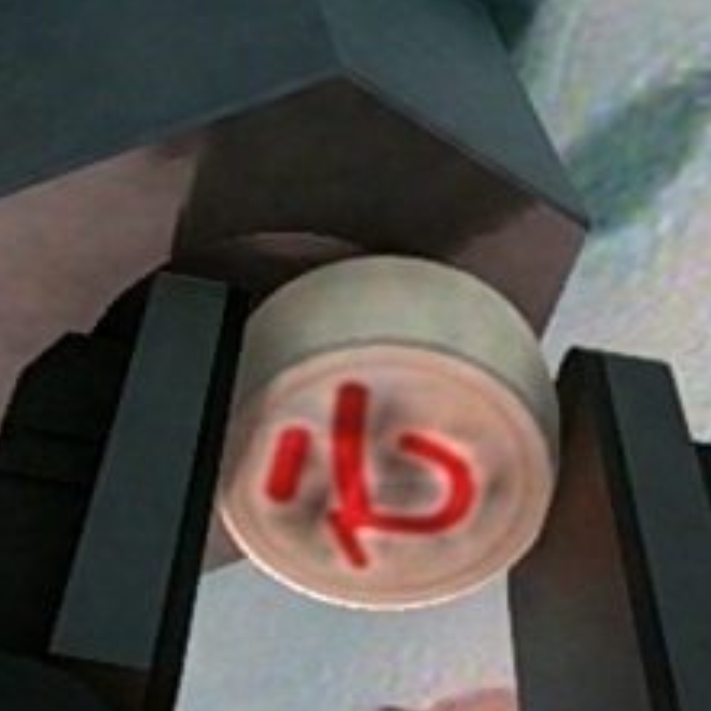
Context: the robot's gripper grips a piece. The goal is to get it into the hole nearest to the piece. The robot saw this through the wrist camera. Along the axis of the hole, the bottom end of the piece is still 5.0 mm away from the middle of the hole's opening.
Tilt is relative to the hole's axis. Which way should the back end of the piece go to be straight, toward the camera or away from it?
Away from the camera, by 15°.
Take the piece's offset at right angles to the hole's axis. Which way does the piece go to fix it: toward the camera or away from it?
Toward the camera, 1.9 mm.
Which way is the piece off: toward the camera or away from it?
Away from the camera, 1.9 mm.
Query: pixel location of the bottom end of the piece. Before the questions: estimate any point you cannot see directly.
(386, 389)
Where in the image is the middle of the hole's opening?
(252, 358)
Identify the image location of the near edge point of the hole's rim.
(216, 242)
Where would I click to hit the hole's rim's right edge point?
(416, 309)
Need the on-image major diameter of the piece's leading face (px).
326
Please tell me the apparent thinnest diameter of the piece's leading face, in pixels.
264
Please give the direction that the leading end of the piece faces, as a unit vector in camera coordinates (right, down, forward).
[0.00, -0.40, 0.92]
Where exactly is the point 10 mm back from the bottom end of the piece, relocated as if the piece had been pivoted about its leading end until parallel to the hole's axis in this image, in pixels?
(421, 498)
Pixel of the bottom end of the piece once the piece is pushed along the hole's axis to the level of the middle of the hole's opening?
(370, 339)
